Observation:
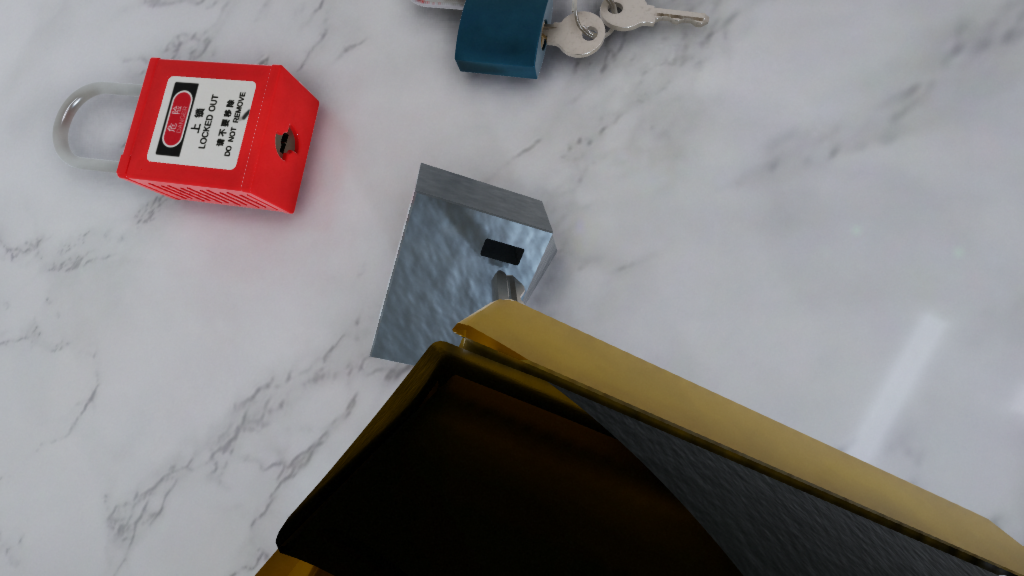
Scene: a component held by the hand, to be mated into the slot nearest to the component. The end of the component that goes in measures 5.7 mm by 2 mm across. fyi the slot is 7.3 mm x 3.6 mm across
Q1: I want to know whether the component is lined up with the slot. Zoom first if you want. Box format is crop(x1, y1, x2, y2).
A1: crop(440, 220, 550, 330)
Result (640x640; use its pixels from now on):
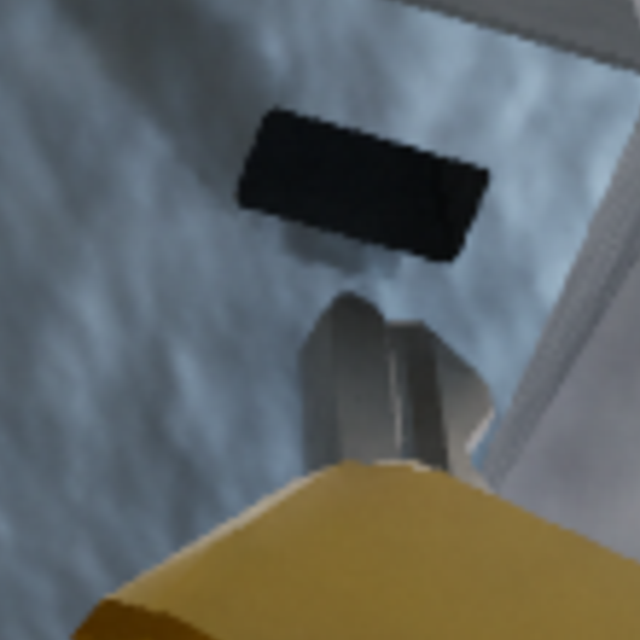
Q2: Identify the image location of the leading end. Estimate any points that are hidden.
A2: (379, 322)
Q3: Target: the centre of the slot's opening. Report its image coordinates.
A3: (362, 187)
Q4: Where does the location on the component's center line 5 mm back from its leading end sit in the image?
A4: (391, 413)
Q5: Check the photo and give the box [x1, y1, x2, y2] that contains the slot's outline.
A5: [229, 104, 495, 267]
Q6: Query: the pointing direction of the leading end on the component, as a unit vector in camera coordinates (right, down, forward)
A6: [-0.08, -0.55, 0.83]
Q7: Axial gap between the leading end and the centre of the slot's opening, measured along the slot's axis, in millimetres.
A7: 2.0 mm
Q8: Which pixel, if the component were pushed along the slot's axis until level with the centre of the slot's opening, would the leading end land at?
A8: (374, 289)
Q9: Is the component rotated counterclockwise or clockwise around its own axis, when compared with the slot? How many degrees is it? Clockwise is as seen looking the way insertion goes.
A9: Clockwise, 7°
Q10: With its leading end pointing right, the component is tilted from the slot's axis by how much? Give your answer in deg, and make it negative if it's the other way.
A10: +1
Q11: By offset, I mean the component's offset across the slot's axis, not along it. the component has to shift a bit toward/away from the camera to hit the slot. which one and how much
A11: toward, 3.6 mm
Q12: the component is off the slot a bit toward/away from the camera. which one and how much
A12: away, 3.6 mm
